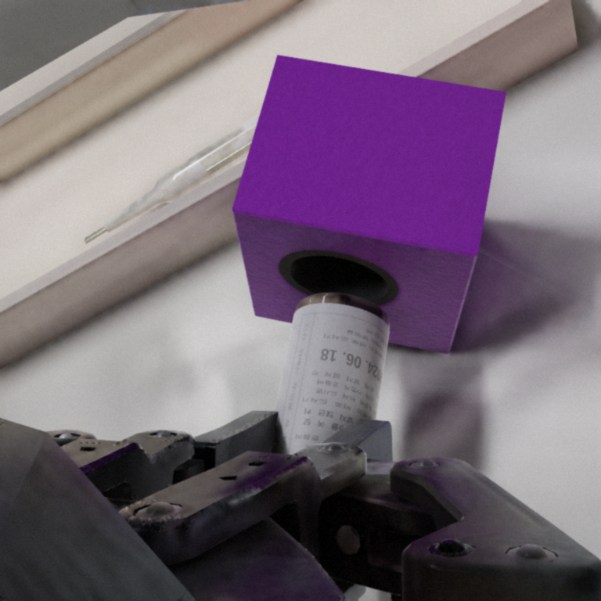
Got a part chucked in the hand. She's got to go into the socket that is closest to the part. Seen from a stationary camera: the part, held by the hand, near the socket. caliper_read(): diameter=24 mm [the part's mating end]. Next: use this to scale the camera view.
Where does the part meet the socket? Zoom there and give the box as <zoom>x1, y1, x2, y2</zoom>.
<zoom>220, 170, 500, 450</zoom>
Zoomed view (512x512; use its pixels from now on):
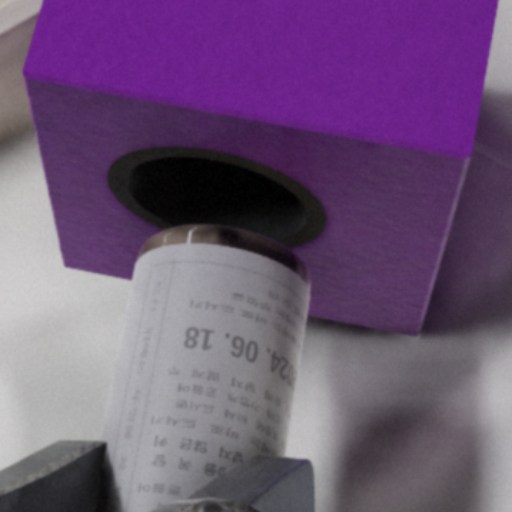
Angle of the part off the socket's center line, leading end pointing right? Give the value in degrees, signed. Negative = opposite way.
-3
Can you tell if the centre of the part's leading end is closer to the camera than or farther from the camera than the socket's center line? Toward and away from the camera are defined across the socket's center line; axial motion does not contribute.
Farther
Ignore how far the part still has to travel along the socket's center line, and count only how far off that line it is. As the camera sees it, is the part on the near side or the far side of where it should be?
the far side
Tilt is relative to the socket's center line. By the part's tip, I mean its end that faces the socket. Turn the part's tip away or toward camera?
toward
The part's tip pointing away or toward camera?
away
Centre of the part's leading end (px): (226, 259)
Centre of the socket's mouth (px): (216, 201)
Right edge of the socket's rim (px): (305, 221)
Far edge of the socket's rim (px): (208, 236)
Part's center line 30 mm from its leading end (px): (189, 466)
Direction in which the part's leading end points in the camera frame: [0.18, -0.89, 0.43]
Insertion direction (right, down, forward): [0.22, -0.89, 0.39]
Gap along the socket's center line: 7.6 mm
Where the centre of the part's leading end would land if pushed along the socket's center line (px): (237, 209)
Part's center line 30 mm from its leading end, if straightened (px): (178, 467)
